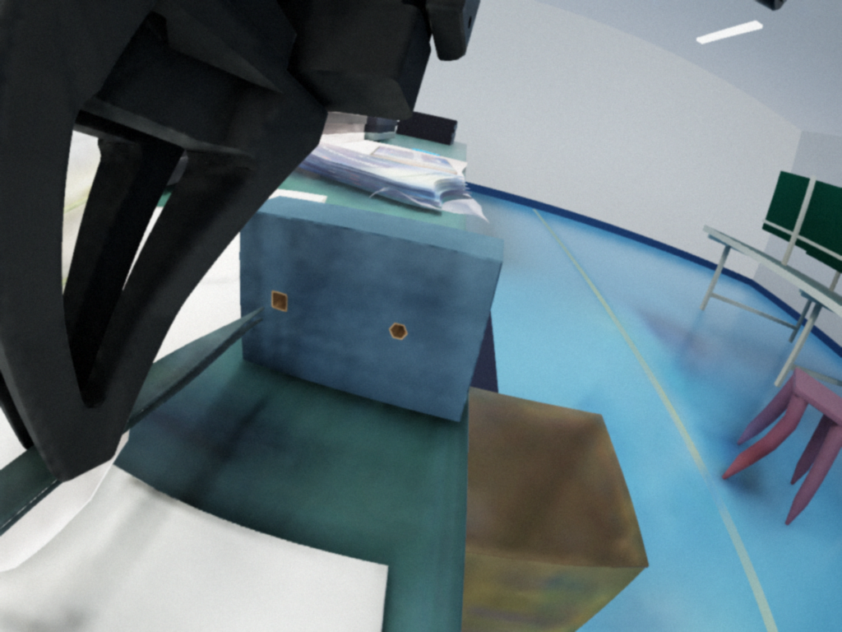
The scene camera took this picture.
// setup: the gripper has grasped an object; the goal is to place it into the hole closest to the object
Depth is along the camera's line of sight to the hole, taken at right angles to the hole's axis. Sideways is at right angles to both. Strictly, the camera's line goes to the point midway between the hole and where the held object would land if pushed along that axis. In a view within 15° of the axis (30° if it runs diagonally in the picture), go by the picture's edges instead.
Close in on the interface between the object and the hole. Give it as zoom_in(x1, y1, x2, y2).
zoom_in(210, 280, 310, 380)
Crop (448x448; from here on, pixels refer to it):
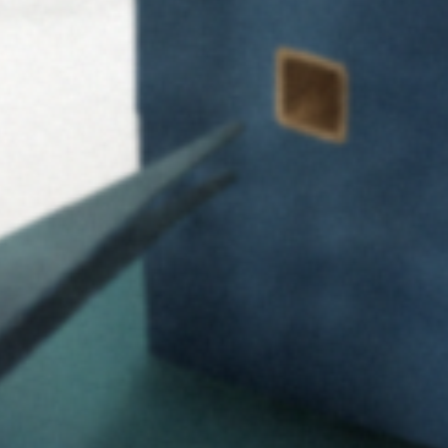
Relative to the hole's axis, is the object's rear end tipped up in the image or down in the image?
Up
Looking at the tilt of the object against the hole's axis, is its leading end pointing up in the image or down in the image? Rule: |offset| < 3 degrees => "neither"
Down
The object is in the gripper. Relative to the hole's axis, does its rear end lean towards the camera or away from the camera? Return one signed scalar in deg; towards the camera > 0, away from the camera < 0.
4
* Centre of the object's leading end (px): (236, 151)
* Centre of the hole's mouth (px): (311, 95)
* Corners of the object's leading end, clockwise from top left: (234, 119), (247, 124), (237, 183), (224, 178)
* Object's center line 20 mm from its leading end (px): (79, 250)
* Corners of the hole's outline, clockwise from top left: (283, 54), (341, 69), (339, 135), (282, 120)
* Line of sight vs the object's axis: 37 degrees
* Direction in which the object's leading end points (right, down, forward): [0.19, -0.32, 0.93]
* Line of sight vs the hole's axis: 38 degrees
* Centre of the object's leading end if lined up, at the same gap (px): (240, 150)
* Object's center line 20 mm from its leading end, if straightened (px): (81, 276)
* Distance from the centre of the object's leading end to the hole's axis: 0.5 mm
